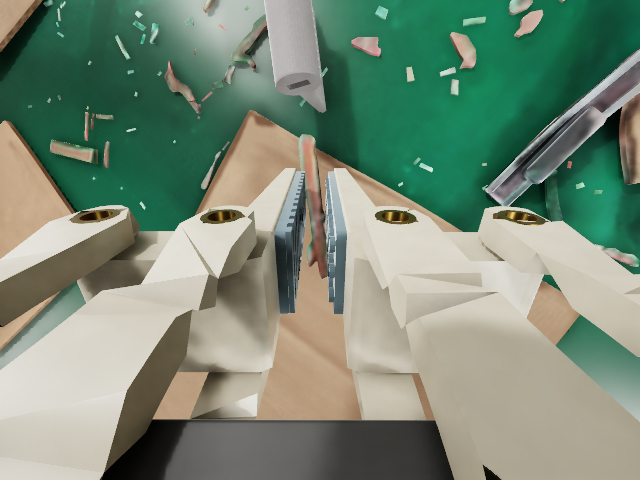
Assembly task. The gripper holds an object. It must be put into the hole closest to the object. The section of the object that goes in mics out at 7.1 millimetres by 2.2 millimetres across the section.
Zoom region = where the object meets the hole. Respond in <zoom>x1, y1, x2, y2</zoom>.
<zoom>220, 40, 400, 220</zoom>
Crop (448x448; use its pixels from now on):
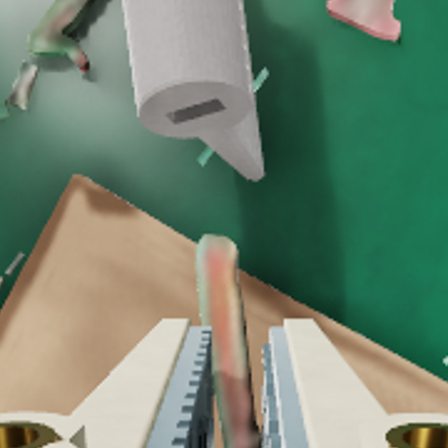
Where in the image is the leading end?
(212, 235)
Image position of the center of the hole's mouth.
(195, 111)
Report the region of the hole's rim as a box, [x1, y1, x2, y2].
[164, 98, 226, 124]
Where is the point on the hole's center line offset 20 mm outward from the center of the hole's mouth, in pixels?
(212, 242)
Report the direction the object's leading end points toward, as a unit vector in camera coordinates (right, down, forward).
[-0.12, -0.97, 0.20]
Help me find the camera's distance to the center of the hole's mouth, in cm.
12.4 cm
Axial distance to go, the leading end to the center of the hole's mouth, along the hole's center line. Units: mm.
17.8 mm
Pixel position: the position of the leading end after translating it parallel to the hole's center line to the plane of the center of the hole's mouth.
(198, 123)
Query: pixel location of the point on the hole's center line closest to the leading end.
(210, 228)
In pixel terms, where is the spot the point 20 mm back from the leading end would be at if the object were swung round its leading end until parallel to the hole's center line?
(228, 359)
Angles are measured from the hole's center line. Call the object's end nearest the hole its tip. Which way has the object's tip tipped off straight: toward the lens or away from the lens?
Away from the lens, by 15°.
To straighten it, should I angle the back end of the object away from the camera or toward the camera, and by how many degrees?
Away from the camera, 15 degrees
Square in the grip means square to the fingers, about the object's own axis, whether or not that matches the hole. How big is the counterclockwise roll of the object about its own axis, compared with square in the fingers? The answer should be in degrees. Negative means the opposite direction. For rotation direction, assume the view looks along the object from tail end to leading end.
10
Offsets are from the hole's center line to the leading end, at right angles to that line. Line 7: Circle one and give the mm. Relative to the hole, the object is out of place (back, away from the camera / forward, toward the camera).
Back, away from the camera, 3.8 mm
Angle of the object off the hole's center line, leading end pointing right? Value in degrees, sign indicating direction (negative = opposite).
0
